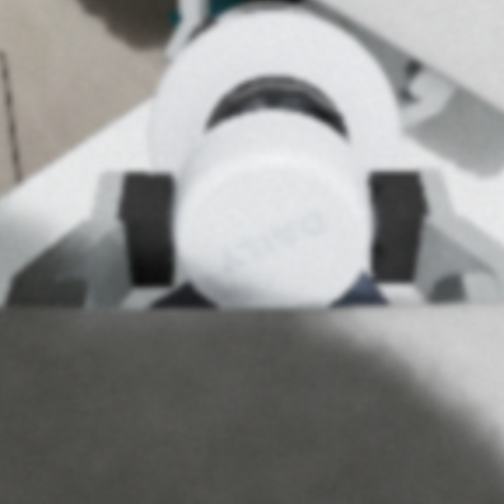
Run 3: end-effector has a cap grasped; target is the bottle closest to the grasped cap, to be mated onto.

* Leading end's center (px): [271, 197]
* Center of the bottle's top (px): [277, 163]
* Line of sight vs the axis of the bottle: 12.4 degrees
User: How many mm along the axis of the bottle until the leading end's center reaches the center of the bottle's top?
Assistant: Hard to tell when looking along the axis: roughly 0 to 18 mm. A look from the side would help.
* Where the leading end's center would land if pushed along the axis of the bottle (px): [270, 183]
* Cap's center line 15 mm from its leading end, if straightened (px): [272, 217]
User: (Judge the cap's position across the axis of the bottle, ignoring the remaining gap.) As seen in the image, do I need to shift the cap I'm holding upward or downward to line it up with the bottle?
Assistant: upward
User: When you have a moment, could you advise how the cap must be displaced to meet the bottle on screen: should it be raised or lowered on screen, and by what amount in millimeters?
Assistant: Raised, 5 mm
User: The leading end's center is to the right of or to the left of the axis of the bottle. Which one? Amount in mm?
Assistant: Left, 2 mm
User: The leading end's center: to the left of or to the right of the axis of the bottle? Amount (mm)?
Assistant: Left, 2 mm
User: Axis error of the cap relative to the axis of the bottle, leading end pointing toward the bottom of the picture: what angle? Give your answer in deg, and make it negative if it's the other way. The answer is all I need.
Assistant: -13.9
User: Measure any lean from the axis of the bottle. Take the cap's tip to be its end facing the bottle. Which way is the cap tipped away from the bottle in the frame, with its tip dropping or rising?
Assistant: rising
